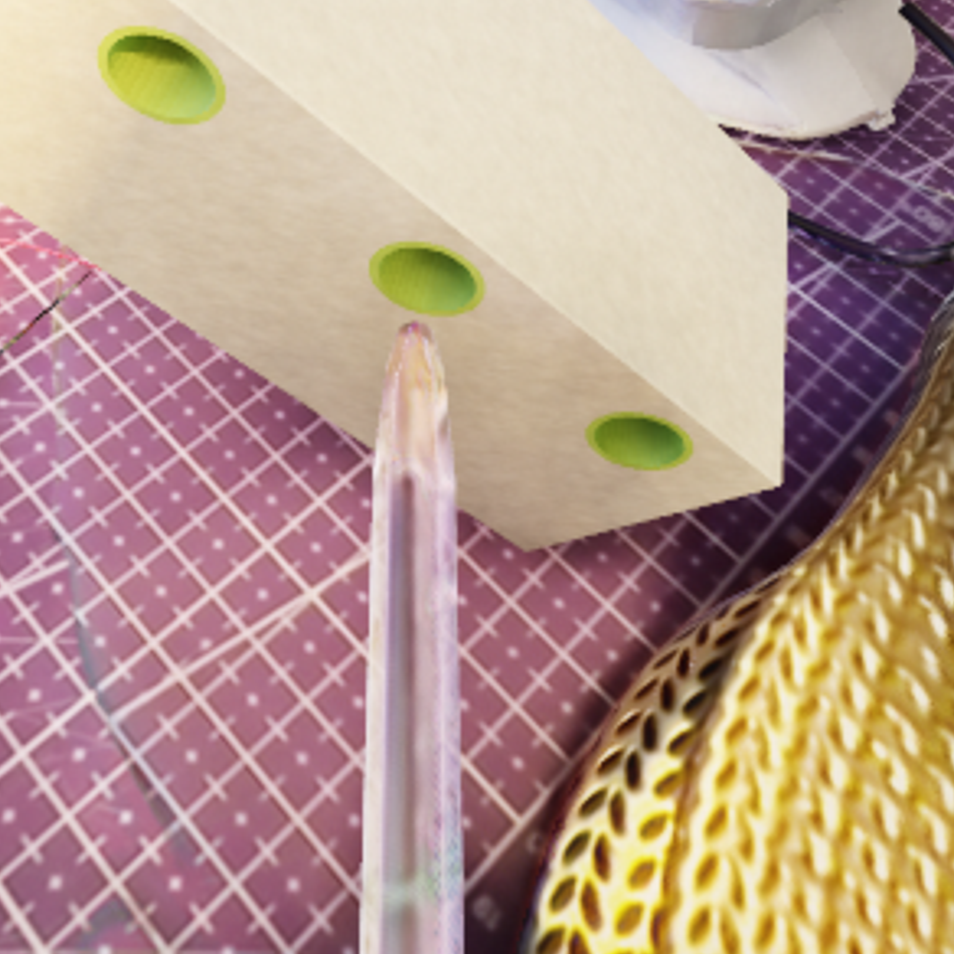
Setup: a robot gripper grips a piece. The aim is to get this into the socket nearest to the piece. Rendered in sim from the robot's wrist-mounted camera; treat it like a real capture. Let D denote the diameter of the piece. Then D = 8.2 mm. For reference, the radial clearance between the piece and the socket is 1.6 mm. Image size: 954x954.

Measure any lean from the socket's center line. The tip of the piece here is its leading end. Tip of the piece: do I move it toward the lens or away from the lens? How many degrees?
Away from the lens, 2°
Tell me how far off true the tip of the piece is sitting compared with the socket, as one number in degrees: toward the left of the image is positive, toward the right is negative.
13°
